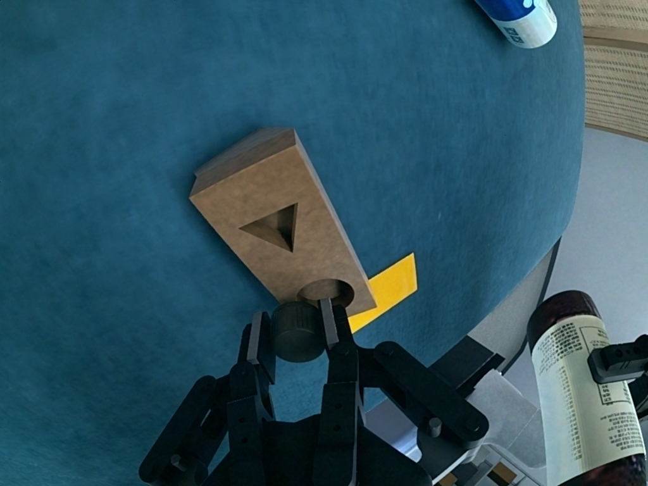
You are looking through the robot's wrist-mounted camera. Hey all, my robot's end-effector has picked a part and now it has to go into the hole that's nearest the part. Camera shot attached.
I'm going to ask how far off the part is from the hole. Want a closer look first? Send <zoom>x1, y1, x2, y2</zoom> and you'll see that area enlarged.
<zoom>170, 210, 390, 430</zoom>
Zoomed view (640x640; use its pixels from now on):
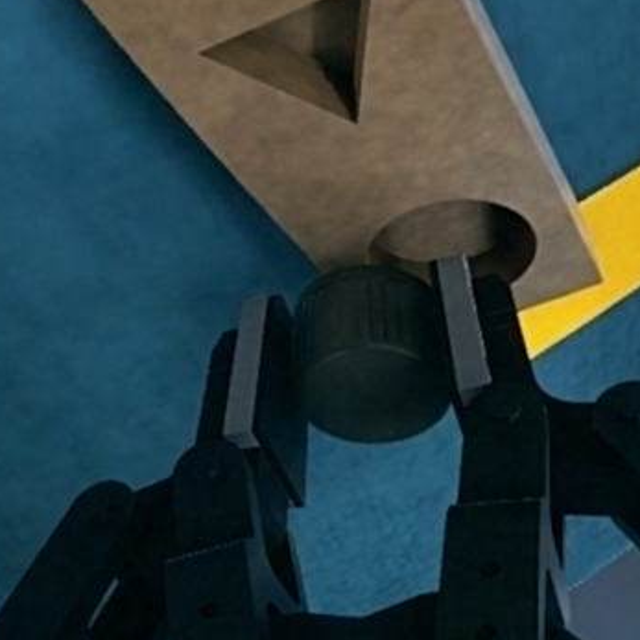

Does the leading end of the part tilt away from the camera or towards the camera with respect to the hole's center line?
Away

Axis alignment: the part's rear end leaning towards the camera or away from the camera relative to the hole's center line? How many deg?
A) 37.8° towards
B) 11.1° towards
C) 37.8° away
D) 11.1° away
B

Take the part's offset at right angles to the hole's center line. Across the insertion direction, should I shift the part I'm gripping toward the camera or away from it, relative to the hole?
I should shift it toward the camera.

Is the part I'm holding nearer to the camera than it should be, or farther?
It's farther than it should be.

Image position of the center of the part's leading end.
(369, 321)

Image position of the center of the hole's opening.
(452, 256)

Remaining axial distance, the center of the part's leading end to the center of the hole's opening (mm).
12 mm

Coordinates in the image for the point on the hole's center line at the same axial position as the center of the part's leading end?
(461, 306)

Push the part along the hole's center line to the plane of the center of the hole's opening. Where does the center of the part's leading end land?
(365, 271)
